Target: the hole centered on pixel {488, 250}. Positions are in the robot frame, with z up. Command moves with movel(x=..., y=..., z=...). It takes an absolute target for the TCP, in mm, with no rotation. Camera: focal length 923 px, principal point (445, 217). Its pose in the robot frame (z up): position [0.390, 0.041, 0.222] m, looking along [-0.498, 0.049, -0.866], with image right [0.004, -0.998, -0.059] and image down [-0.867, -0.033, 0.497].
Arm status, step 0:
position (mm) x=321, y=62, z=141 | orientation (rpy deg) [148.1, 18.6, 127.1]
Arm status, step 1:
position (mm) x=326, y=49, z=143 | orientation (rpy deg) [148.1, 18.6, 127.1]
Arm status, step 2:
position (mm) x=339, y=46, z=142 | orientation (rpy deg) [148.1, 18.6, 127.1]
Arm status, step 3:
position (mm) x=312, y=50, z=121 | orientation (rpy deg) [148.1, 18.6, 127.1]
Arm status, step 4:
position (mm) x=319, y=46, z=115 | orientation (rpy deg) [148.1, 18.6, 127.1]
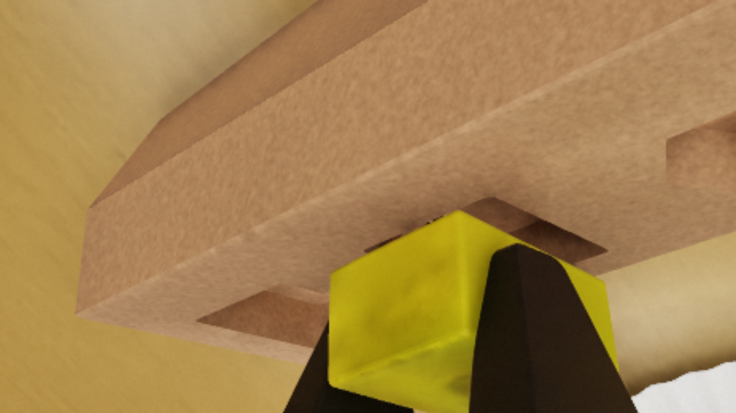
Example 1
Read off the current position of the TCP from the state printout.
x=319, y=46, z=115
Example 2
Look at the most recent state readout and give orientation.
[148.1, 18.6, 127.1]
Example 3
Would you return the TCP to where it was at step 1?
movel(x=326, y=49, z=143)
